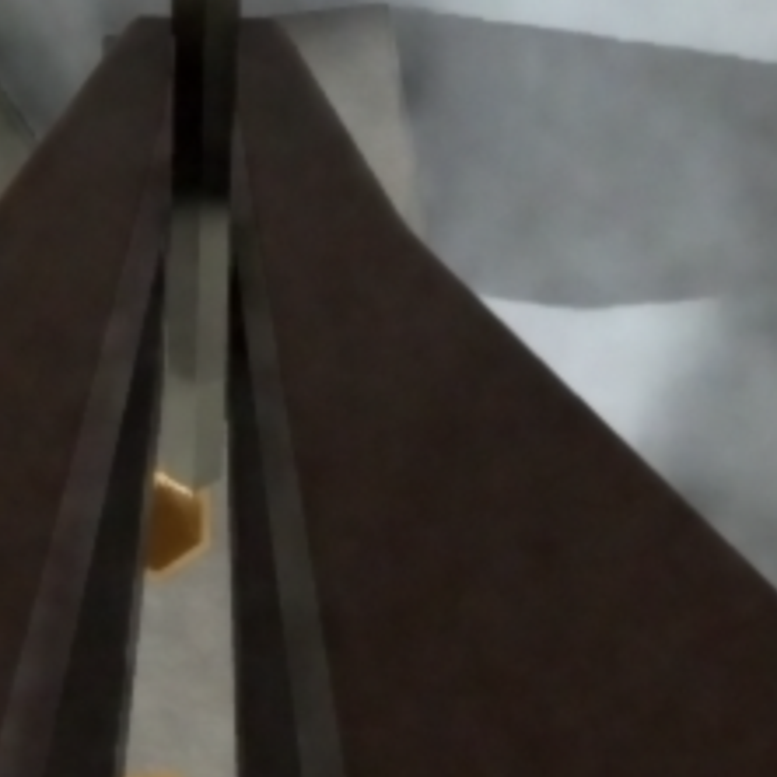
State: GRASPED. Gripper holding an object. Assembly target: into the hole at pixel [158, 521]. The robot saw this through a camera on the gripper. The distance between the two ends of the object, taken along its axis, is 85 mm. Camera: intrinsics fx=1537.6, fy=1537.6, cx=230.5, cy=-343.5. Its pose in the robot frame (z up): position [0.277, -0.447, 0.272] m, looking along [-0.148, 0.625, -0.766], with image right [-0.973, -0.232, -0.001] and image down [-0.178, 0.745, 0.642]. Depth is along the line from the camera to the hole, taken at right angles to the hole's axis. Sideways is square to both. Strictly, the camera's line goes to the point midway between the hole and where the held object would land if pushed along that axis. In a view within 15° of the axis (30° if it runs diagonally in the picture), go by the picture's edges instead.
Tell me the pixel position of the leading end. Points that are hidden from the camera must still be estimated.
(194, 462)

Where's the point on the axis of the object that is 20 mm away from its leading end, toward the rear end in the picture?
(202, 298)

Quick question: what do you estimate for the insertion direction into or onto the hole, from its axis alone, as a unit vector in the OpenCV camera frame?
[0.17, 0.75, 0.63]

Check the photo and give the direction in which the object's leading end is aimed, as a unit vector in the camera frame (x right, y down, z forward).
[-0.04, 0.88, 0.47]

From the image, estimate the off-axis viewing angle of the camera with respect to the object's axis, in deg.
34.0

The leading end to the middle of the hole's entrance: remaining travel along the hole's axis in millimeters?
22 mm

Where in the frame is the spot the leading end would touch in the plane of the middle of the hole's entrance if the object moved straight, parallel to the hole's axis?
(239, 563)

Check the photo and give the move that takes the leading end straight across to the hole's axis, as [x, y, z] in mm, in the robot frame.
[7.2, 3.1, -4.2]

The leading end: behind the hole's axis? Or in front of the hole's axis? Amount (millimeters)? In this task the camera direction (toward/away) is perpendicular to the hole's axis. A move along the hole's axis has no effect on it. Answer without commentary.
7 mm in front

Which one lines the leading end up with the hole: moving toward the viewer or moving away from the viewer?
away

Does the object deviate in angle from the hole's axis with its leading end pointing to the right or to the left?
left

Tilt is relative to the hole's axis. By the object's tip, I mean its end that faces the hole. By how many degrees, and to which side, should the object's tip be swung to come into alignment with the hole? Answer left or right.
16.3 degrees, right

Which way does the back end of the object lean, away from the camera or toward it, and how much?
Away from the camera, 4.7 degrees.

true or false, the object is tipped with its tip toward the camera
true

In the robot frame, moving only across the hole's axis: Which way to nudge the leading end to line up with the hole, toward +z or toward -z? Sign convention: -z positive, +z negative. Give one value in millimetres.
4

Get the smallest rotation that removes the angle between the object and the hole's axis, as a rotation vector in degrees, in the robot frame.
[-11, -5, 12]

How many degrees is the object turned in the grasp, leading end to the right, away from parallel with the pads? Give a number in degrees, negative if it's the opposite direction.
-0.7

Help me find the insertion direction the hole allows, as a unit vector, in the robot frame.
[-0.40, 0.92, 0.00]
